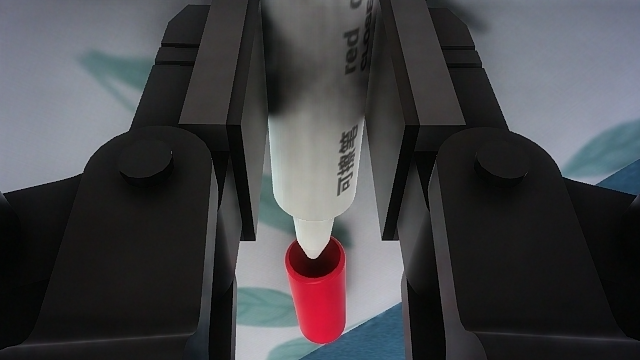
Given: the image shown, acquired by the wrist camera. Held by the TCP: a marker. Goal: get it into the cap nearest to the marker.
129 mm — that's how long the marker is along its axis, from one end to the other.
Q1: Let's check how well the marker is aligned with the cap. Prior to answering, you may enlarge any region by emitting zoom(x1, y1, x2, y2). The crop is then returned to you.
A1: zoom(260, 160, 400, 300)
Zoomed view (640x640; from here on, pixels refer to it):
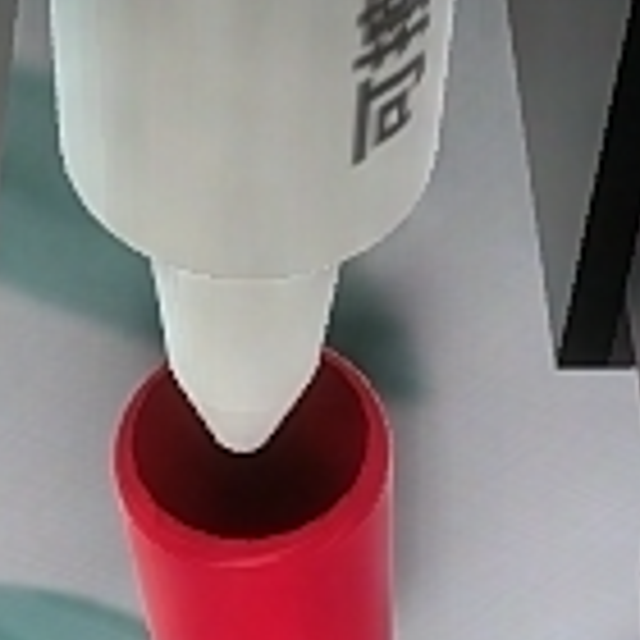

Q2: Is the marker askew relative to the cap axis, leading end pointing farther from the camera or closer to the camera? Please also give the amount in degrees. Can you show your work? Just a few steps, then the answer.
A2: Leading end at (242, 430)
30 mm back along its center line: (250, 75)
If it were straight, that would be at (197, 62)
The difference has a component of 18.0 px closer to the camera
At about 16.1 px/mm, that's 18.0 / 16.1 = 1.1 mm
Its tail end leans asin(1.1 / 30) = 2° that way, so its leading end points farther from the camera
So: Farther, 2°

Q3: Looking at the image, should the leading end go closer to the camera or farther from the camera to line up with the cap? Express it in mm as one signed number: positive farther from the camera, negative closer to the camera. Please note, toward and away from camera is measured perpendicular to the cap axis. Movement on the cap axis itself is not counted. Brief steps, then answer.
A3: Leading end at (242, 430), cap at (250, 435)
Gap along the axis ≈ 0.7 mm
Pushed straight in, it lands at (242, 437)
Its miss has a component of 1.0 px closer to the camera
Scale that way ≈ 15.12 px/mm
Offset = 1.0 / 15.12 = 0.1 mm
So: +0.1

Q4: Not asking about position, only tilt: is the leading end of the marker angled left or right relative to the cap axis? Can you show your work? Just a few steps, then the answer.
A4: Leading end at (242, 430)
30 mm back along its center line: (250, 75)
If it were straight, that would be at (197, 62)
The difference has a component of 50.6 px right
At about 21.98 px/mm, that's 50.6 / 21.98 = 2.3 mm
Its tail end leans asin(2.3 / 30) = 4° that way, so its leading end points left
So: Left

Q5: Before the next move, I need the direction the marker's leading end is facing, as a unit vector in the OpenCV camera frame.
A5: [-0.02, 0.65, 0.76]

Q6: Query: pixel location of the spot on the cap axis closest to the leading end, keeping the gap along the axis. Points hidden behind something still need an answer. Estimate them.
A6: (249, 428)

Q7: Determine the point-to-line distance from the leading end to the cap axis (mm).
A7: 0.4 mm
